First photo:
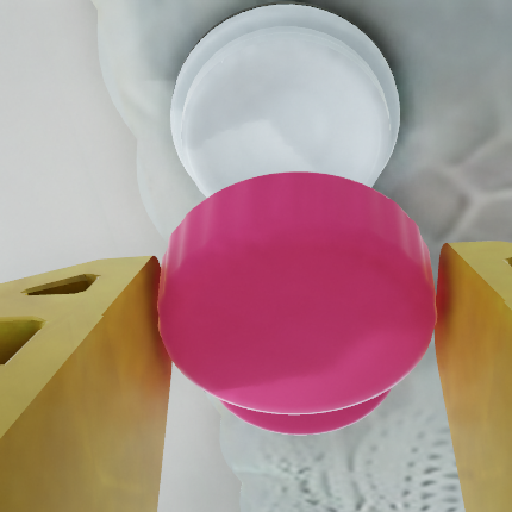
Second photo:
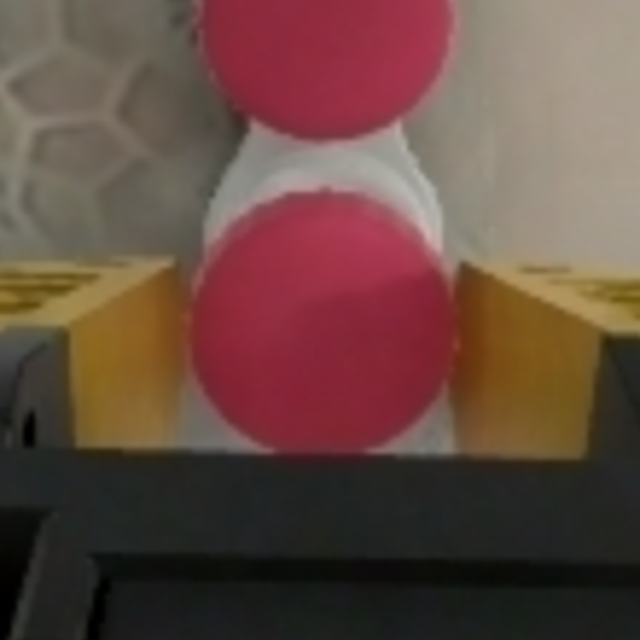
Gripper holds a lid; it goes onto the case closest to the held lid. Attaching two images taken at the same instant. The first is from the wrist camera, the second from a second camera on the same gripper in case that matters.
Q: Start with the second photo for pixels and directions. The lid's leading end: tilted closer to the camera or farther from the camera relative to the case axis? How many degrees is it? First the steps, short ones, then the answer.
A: Leading end at (321, 313)
10 mm back along its center line: (323, 349)
If it were straight, that would be at (322, 361)
The difference has a component of 12.0 px closer to the camera
At about 8.41 px/mm, that's 12.0 / 8.41 = 1.4 mm
Its back end leans asin(1.4 / 10) = 8° that way, so its leading end points farther from the camera
So: Farther, 8°
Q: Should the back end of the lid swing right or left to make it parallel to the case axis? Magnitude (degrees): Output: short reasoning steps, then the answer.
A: Leading end at (321, 313)
10 mm back along its center line: (323, 349)
If it were straight, that would be at (322, 361)
The difference has a component of 1.2 px right
At about 9.81 px/mm, that's 1.2 / 9.81 = 0.1 mm
Its back end leans asin(0.1 / 10) = 1° that way, so its leading end points left
So: Left, 1°
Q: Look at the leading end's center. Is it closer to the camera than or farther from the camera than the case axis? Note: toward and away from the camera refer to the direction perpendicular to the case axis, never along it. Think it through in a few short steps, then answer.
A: The second photo: leading end at (321, 313), case at (324, 261)
The first photo: leading end at (294, 277), case at (285, 143)
Let g be the gap along the axis, d the offset away from the second photo's camera, and s the offset to the right in the second photo
s ≈ -0.3 mm
In the second photo it looks 5.7 mm out along the axis: 0.46 g + 0.89 d = 5.7
In the first photo it looks 14.2 mm out along the axis: 0.44 g - 0.9 d + 0.05 s = 14.2
Solving: g = 22.1 mm, d = -5.0 mm
So: Closer
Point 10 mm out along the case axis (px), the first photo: (286, 181)
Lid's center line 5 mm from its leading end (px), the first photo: (296, 311)
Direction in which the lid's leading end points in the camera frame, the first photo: [0.01, -0.70, 0.71]
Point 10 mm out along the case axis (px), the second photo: (324, 300)
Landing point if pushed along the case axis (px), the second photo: (321, 224)
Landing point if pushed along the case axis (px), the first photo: (291, 178)
